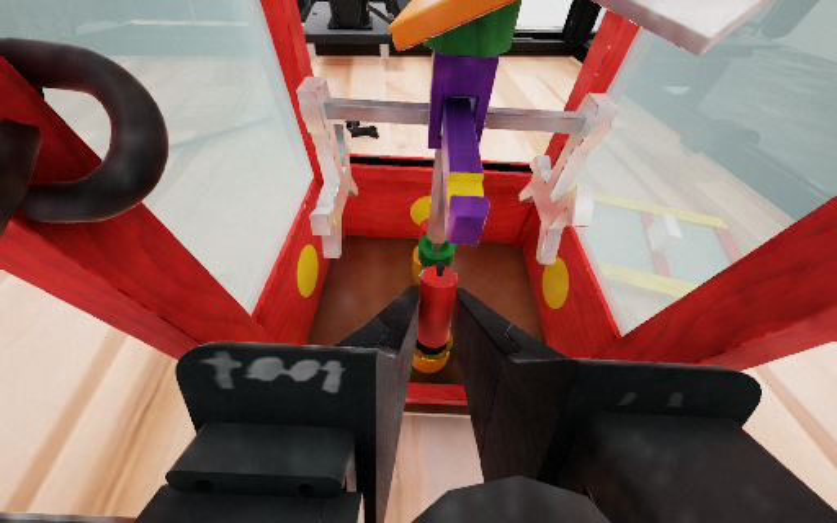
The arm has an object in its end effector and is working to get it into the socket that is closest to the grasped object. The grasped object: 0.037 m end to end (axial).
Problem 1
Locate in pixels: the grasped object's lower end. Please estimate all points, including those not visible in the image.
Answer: [432, 335]

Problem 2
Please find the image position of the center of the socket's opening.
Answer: [430, 337]

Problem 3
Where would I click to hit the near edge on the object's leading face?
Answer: [429, 348]

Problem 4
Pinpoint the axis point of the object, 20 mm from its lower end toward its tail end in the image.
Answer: [436, 299]

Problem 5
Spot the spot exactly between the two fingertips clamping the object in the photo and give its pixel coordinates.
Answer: [435, 299]

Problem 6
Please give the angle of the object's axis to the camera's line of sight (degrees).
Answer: 43

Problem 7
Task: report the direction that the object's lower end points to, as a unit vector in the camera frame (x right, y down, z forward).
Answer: [-0.06, 0.85, 0.53]

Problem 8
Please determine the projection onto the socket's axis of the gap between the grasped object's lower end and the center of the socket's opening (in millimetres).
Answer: 4.2

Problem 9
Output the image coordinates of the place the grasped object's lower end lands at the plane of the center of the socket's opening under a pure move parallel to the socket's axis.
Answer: [431, 339]

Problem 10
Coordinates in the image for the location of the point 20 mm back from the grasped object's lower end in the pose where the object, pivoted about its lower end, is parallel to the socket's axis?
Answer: [436, 314]

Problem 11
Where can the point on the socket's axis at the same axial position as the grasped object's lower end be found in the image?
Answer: [431, 333]

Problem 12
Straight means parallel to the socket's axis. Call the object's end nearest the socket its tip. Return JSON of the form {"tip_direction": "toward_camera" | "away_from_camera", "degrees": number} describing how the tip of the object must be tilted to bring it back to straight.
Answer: {"tip_direction": "away_from_camera", "degrees": 20}

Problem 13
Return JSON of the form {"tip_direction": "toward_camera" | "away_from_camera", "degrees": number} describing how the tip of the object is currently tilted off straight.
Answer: {"tip_direction": "toward_camera", "degrees": 20}

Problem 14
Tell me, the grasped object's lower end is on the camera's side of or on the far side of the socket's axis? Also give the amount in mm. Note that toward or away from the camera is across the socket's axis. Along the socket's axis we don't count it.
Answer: 0.8 mm to the camera's side

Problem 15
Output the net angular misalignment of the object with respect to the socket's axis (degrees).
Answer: 20
